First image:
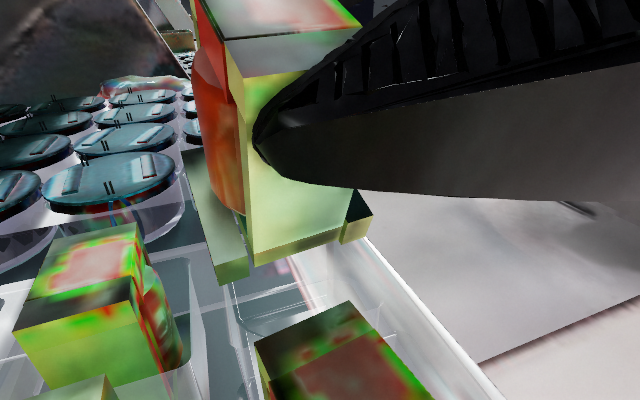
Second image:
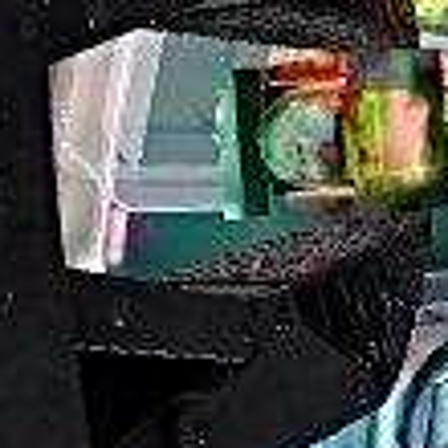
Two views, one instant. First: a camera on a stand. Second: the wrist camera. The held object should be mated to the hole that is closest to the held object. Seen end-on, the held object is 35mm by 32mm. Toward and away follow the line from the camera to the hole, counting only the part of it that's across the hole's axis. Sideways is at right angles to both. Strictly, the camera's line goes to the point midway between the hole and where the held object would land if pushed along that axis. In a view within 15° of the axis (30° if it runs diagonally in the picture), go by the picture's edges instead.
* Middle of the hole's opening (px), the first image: (292, 273)
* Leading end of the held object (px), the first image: (273, 217)
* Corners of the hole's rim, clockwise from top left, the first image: (216, 249), (332, 224), (388, 303), (230, 351)
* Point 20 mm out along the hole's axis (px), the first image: (287, 215)
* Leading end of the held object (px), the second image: (273, 139)
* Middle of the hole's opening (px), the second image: (221, 109)
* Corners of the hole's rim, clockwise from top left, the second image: (167, 22), (306, 38), (271, 185), (135, 185)
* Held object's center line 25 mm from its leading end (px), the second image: (331, 135)
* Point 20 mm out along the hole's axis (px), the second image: (258, 139)
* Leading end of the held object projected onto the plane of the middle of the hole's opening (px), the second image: (235, 108)
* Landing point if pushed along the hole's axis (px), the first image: (280, 278)
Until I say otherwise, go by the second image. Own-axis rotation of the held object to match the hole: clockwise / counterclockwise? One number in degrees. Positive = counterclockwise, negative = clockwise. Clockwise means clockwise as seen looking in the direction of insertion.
-6.2
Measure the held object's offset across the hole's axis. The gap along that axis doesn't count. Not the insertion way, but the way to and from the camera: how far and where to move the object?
3.2 mm closer to the camera
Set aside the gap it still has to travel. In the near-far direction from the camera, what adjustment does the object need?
Move it nearer the camera.
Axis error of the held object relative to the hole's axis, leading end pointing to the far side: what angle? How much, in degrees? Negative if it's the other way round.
13.2
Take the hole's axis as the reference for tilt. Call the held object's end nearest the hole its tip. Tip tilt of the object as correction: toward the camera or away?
As correction, the tip should be tilted 13.2° toward the camera.
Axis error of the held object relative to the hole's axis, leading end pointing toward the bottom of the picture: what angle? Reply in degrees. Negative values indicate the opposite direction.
19.8
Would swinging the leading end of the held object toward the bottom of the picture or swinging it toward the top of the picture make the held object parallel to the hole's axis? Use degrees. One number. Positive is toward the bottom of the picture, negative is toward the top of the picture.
-19.8
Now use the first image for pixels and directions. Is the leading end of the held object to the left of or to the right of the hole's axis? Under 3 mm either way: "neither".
Left
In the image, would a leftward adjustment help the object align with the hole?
No
